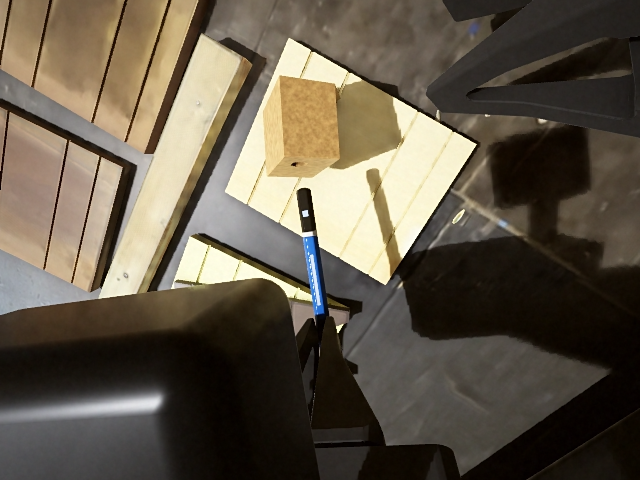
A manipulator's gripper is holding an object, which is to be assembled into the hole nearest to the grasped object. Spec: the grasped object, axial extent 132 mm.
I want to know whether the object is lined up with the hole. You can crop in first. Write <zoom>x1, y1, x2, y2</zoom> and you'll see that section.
<zoom>250, 150, 350, 250</zoom>
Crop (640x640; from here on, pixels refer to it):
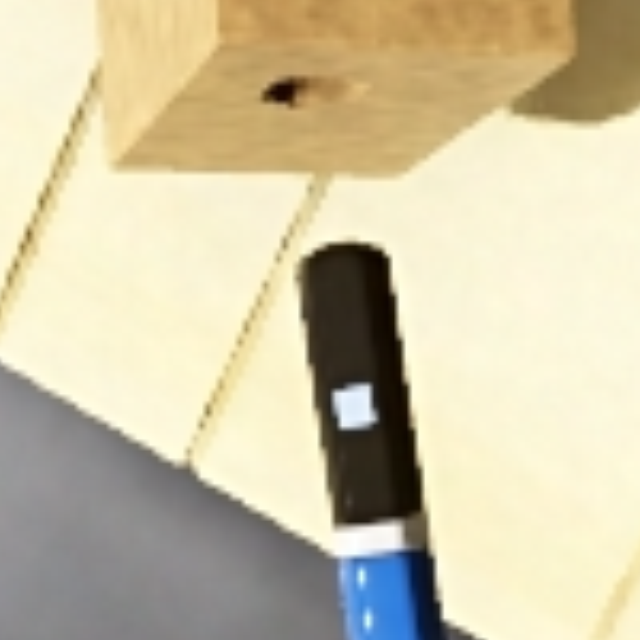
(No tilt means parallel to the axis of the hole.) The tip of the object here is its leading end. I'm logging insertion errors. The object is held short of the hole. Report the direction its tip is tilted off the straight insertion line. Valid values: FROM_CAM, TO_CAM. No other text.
TO_CAM
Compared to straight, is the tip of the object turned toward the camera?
Yes
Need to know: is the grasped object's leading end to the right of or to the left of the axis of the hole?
Right
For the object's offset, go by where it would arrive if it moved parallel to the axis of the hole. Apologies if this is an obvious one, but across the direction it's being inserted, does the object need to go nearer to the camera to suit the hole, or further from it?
nearer
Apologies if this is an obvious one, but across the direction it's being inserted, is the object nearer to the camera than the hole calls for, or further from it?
further
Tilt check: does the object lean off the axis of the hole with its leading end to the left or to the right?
Left
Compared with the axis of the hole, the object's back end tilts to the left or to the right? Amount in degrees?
Right, 5.0°
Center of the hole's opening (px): (314, 91)
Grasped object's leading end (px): (338, 242)
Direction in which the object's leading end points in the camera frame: [-0.15, -0.99, -0.07]
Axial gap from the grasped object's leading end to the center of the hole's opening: 11.6 mm
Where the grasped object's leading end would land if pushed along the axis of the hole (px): (329, 102)
